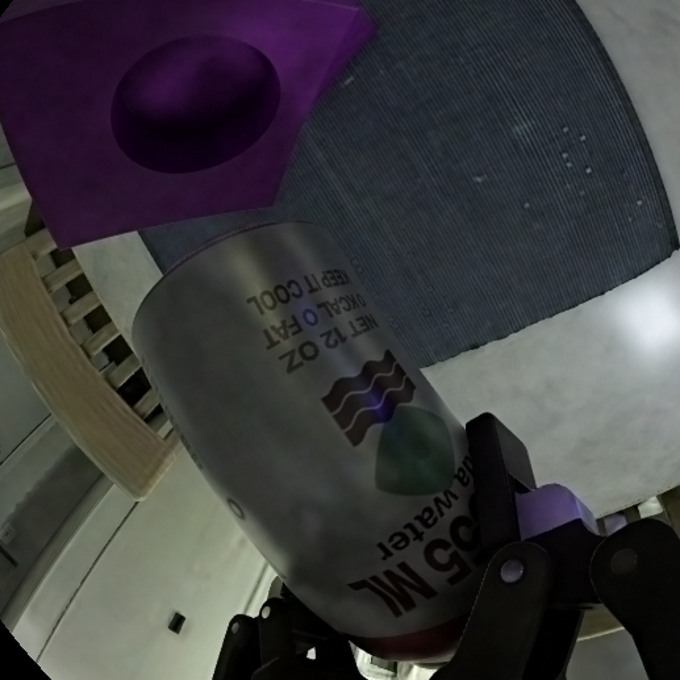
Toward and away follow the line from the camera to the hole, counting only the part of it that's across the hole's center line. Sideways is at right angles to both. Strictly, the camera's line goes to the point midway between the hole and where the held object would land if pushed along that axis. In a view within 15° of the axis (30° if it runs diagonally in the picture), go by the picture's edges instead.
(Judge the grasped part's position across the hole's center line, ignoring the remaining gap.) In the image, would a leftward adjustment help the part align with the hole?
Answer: Yes
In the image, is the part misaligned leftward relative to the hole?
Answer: No
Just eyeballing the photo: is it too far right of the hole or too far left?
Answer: It's too far right.
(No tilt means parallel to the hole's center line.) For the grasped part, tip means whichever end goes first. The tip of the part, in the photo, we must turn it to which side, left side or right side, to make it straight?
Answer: right
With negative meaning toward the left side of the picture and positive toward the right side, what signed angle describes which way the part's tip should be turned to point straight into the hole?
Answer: +13°
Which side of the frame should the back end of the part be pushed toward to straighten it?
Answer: Left
